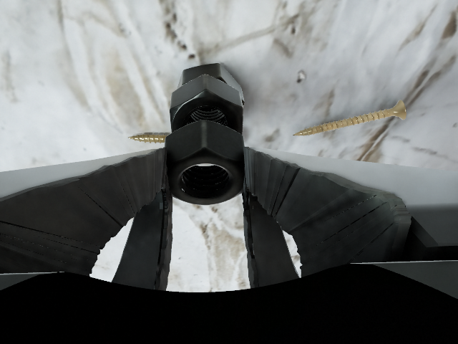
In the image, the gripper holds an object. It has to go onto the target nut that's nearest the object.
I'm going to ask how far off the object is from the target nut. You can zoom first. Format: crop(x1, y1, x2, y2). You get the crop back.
crop(120, 70, 290, 240)
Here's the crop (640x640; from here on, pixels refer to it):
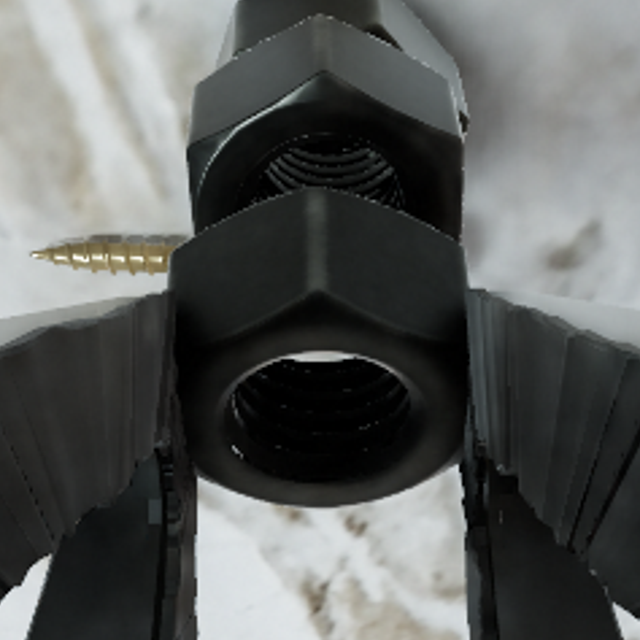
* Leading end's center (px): (320, 297)
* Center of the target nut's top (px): (328, 220)
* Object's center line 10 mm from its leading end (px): (321, 400)
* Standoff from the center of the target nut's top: 6.3 mm
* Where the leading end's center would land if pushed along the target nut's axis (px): (318, 250)
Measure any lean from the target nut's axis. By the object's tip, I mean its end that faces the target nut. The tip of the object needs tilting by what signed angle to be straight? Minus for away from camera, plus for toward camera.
-10°
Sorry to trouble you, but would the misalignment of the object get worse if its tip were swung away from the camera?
No
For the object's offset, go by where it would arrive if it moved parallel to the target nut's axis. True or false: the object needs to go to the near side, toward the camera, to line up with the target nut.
True
